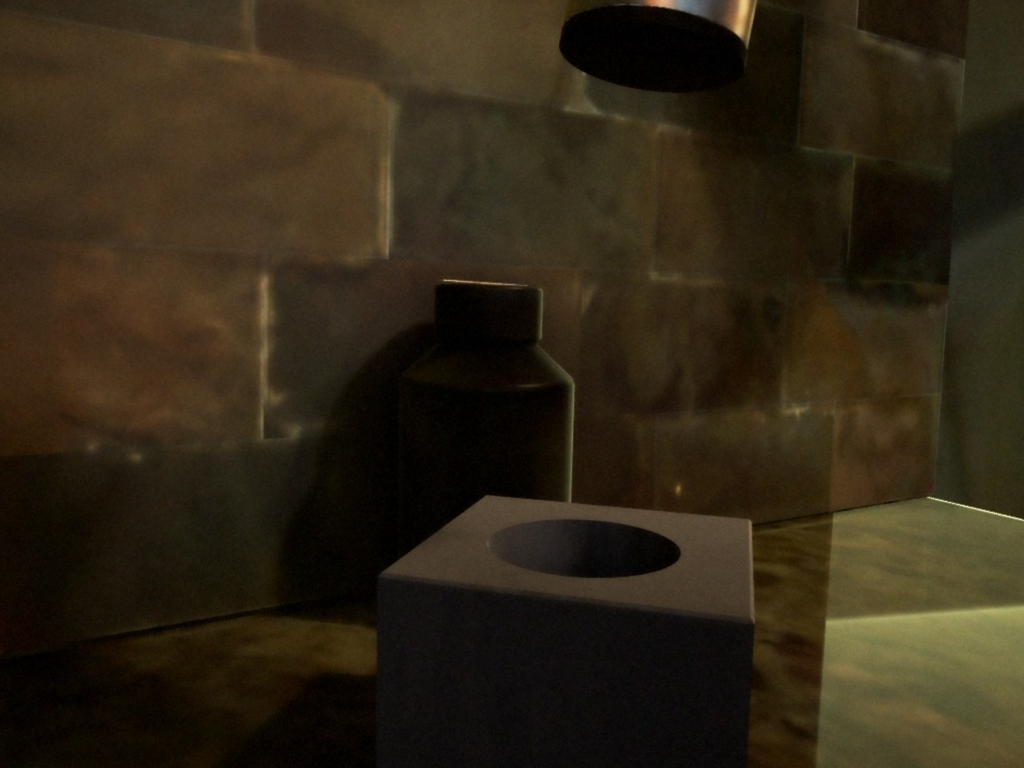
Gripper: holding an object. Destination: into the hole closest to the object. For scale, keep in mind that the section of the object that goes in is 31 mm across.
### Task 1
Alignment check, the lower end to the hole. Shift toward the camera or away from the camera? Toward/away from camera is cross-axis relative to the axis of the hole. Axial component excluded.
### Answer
Toward

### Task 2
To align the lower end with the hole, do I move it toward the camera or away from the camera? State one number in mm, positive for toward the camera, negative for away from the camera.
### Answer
6.5

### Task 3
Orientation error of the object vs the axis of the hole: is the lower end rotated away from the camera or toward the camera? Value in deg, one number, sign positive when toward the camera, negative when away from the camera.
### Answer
2.9
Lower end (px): [649, 62]
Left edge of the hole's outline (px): [488, 539]
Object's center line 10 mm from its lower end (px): [661, 1]
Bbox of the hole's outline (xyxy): [487, 519, 680, 577]
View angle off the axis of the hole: 73.0°
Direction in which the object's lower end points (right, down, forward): [-0.17, 0.98, 0.07]
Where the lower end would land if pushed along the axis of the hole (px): [631, 537]
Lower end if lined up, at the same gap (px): [599, 51]
